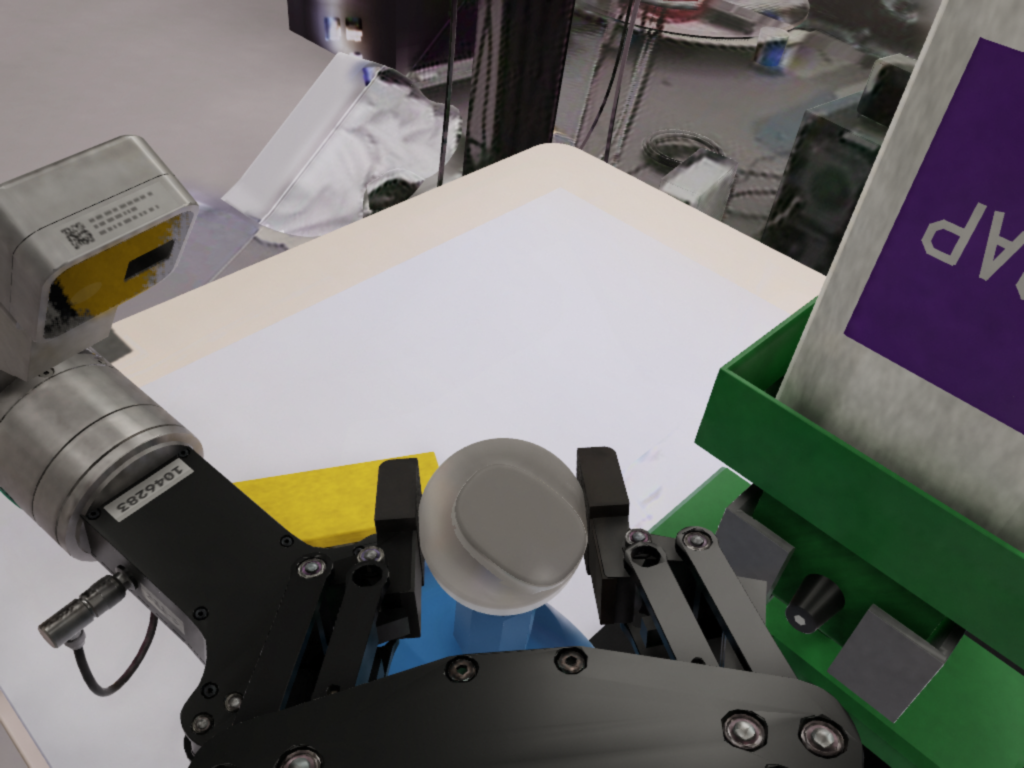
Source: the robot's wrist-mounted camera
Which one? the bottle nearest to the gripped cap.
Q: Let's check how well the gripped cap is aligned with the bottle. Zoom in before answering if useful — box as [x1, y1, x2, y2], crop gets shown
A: [330, 350, 630, 650]
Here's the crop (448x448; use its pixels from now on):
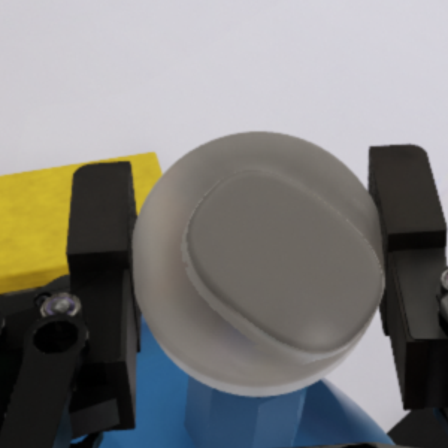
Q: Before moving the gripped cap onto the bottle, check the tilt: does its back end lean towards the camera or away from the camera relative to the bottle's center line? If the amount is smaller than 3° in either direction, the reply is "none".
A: towards
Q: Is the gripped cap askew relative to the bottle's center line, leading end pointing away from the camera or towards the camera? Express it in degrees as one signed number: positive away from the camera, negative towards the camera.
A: 28
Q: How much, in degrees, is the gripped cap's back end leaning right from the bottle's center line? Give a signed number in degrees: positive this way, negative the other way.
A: -1
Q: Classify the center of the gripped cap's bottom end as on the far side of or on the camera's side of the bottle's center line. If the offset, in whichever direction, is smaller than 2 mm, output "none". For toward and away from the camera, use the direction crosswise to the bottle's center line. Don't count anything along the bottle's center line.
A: none
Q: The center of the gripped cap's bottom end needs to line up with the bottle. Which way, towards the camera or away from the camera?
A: towards
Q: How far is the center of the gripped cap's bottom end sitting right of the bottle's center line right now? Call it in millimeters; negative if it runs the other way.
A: -0.9
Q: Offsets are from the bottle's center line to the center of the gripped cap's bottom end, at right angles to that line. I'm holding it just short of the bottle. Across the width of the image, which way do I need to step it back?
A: To the right.
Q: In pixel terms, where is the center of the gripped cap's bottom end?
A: [258, 272]
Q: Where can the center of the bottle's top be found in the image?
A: [253, 349]
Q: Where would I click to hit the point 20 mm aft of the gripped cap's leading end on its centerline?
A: [259, 242]
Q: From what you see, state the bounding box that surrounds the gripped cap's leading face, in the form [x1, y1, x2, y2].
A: [138, 156, 378, 396]
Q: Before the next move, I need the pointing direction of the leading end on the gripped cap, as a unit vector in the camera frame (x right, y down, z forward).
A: [-0.02, 0.35, 0.94]
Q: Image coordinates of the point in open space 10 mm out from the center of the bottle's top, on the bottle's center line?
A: [259, 308]
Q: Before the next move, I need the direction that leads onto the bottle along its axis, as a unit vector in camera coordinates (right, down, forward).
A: [-0.10, 0.74, 0.67]
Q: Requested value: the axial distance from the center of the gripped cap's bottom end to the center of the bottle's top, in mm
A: 16.1 mm
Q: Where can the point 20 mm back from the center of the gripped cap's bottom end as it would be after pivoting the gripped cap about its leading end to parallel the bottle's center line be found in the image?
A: [272, 176]
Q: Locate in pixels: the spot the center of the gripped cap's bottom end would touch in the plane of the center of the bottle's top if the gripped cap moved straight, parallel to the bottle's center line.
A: [248, 339]
